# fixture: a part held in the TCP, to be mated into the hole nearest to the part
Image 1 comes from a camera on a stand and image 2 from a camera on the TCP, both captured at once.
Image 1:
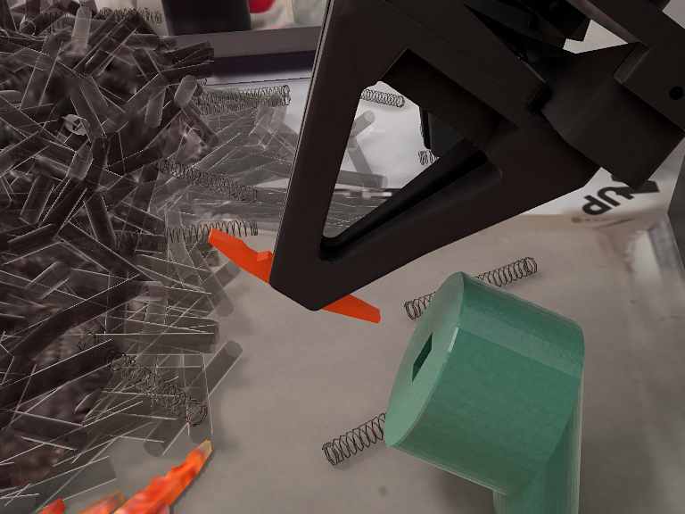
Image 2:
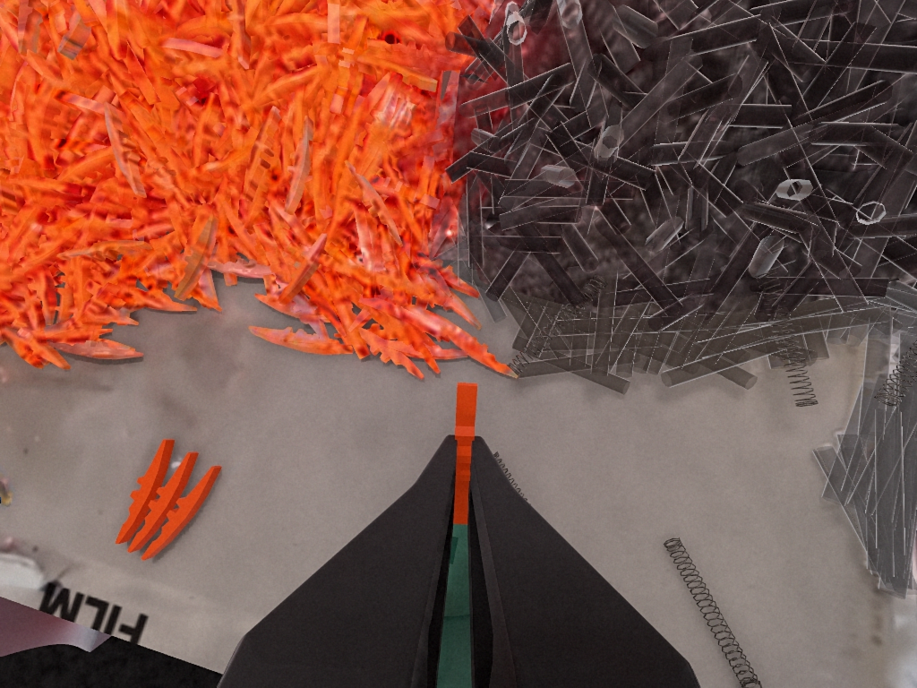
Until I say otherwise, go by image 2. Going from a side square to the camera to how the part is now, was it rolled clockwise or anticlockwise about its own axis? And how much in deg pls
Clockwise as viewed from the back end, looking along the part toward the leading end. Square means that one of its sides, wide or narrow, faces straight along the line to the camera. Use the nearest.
Anticlockwise, 2°
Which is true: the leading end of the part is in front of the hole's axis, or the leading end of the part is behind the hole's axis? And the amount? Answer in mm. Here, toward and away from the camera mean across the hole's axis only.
In front, 3.8 mm
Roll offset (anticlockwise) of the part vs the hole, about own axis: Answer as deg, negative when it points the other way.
8
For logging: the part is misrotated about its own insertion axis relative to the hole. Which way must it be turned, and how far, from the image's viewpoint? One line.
clockwise 8 degrees
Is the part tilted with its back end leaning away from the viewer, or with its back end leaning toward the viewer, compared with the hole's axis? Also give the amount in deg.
Toward, 7°
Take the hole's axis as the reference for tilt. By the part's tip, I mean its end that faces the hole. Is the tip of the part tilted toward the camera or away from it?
away
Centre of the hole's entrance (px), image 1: x=422, y=357
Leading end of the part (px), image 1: x=378, y=317
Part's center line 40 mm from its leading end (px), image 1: x=240, y=247
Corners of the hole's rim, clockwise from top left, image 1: x=432, y=331, x=431, y=349, x=411, y=383, x=413, y=364
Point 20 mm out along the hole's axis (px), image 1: x=351, y=327
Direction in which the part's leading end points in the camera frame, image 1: [0.87, 0.45, 0.22]
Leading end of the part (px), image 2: x=459, y=521
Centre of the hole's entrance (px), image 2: x=443, y=547
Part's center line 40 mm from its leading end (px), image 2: x=465, y=411
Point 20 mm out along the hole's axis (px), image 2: x=451, y=496
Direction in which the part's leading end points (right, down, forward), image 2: [-0.04, 0.93, 0.37]
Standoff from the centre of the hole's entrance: 14.3 mm
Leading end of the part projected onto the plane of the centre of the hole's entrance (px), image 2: x=453, y=558
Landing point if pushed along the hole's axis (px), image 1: x=428, y=338
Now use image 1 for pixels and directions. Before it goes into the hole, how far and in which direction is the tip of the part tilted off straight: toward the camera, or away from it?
8° away from the camera
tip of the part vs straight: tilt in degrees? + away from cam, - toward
+8°
